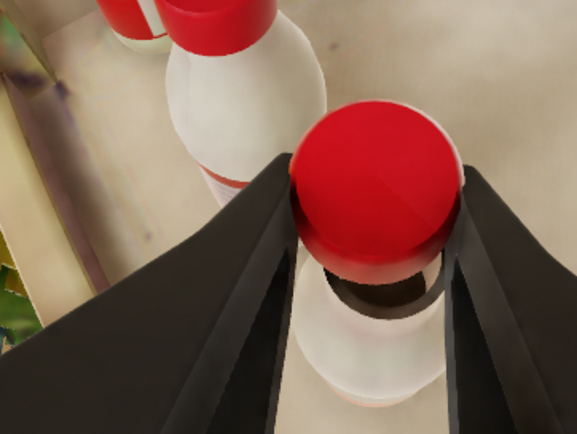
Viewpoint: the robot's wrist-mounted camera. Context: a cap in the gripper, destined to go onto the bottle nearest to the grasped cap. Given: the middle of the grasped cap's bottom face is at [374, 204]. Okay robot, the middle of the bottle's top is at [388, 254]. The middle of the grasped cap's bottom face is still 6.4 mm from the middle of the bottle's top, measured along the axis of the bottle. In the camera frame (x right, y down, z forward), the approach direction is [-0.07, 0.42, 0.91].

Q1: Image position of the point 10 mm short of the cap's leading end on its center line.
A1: [375, 185]
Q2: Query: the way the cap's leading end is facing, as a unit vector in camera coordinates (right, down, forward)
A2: [-0.08, 0.40, 0.91]
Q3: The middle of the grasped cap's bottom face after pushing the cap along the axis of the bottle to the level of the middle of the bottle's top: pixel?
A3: [373, 216]
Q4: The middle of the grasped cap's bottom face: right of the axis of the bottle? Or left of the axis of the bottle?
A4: Left
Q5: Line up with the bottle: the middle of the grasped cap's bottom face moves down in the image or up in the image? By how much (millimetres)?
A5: Down, 6 mm
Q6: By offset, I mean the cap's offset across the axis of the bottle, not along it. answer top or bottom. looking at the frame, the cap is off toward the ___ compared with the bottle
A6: top
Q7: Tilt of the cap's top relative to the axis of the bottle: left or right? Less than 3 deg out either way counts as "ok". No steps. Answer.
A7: ok
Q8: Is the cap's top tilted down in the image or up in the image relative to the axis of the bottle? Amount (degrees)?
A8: Down, 1 deg
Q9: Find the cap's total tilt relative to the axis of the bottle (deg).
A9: 1 deg
